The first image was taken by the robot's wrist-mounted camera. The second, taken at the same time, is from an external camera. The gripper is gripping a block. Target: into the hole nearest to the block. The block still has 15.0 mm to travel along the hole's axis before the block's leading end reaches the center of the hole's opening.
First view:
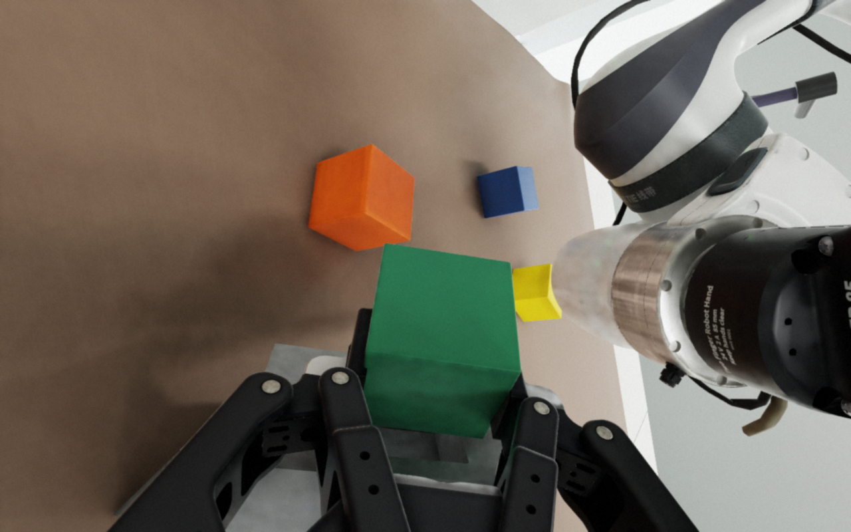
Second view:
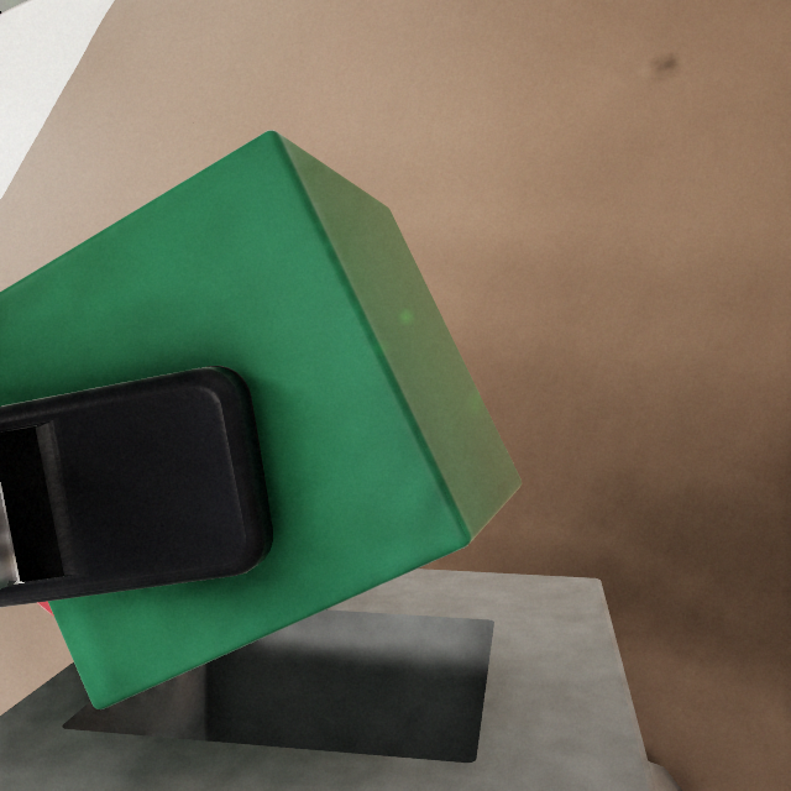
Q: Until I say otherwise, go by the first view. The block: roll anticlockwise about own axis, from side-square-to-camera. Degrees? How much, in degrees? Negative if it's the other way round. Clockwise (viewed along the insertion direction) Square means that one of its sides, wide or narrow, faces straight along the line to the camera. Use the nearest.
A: 11
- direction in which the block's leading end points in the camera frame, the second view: [0.43, 0.90, -0.08]
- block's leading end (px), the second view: (340, 583)
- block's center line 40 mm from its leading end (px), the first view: (442, 315)
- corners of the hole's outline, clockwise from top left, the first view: (337, 372), (447, 385), (469, 463), (329, 450)
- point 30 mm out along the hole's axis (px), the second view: (312, 459)
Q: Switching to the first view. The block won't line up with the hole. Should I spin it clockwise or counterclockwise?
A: Spin it 5° counterclockwise.
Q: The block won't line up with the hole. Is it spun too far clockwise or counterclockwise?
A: It's spun 5° too far clockwise.
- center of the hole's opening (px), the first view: (396, 413)
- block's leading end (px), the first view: (424, 375)
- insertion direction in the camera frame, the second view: [-0.01, 1.00, 0.08]
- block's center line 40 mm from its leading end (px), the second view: (215, 312)
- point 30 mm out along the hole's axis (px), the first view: (411, 347)
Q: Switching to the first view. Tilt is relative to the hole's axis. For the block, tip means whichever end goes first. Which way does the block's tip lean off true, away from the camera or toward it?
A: Away
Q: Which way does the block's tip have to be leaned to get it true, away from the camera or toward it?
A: Toward
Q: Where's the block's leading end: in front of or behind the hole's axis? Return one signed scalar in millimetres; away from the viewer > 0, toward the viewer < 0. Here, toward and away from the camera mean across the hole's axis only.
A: 7.9
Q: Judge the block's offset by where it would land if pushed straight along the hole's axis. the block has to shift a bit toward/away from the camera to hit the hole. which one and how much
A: toward, 7.9 mm
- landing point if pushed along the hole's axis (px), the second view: (339, 693)
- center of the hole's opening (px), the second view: (311, 665)
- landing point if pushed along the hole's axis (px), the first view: (417, 406)
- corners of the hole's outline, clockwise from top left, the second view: (58, 728), (206, 602), (494, 620), (475, 763)
